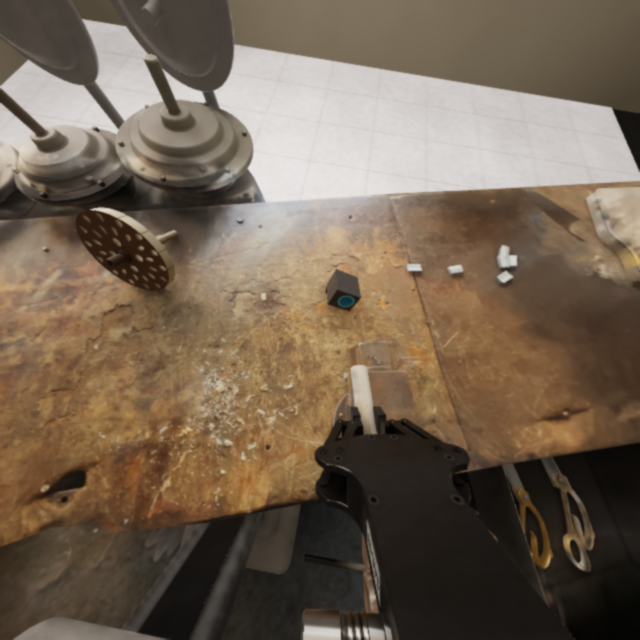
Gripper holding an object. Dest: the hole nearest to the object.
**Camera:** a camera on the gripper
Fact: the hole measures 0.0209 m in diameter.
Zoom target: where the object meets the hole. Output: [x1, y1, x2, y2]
[250, 230, 470, 450]
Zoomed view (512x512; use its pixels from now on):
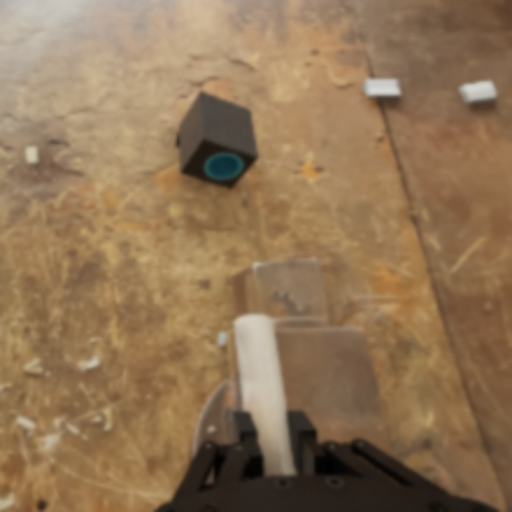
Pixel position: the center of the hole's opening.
(223, 166)
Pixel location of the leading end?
(253, 320)
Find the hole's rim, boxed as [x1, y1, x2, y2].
[207, 155, 239, 177]
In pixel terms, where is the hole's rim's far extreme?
(224, 177)
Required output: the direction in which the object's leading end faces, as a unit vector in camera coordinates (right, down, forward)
[-0.01, -0.83, 0.55]
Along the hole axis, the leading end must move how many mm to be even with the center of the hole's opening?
115.8 mm
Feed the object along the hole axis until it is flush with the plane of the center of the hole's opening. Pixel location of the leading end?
(232, 151)
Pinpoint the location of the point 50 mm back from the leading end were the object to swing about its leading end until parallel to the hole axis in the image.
(267, 437)
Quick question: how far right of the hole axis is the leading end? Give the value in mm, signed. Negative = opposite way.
6.8
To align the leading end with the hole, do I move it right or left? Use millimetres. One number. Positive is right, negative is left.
-6.8
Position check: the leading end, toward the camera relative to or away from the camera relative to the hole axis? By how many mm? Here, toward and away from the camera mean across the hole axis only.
Unclear from this view: somewhere between 21.0 mm toward and 11.0 mm toward. A closer look or another angle would help.
